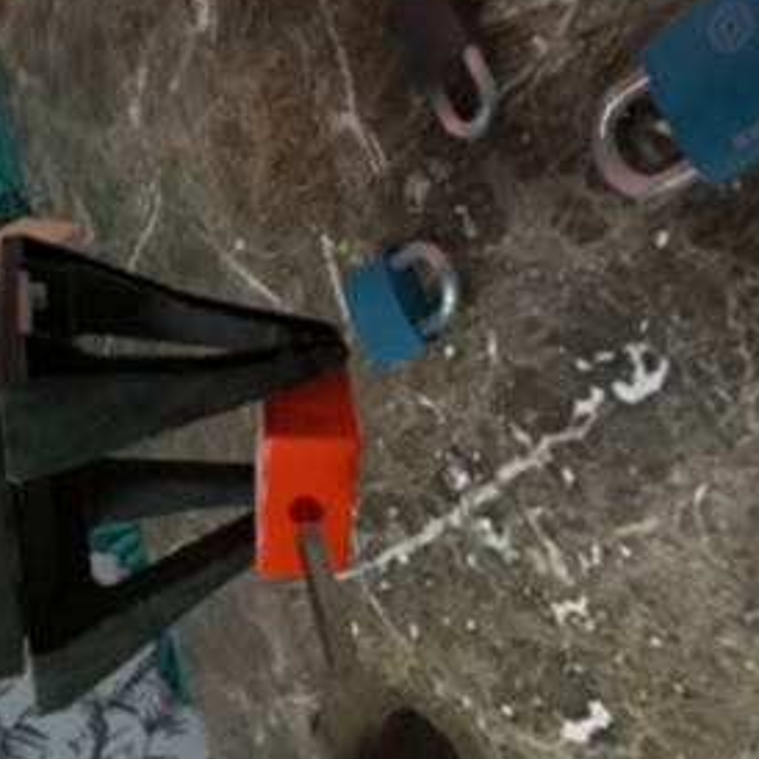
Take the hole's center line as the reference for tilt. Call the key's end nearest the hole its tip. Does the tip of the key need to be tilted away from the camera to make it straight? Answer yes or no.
yes
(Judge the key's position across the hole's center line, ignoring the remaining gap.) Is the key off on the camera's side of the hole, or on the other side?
the camera's side
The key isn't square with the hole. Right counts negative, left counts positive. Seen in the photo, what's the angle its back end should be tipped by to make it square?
10°
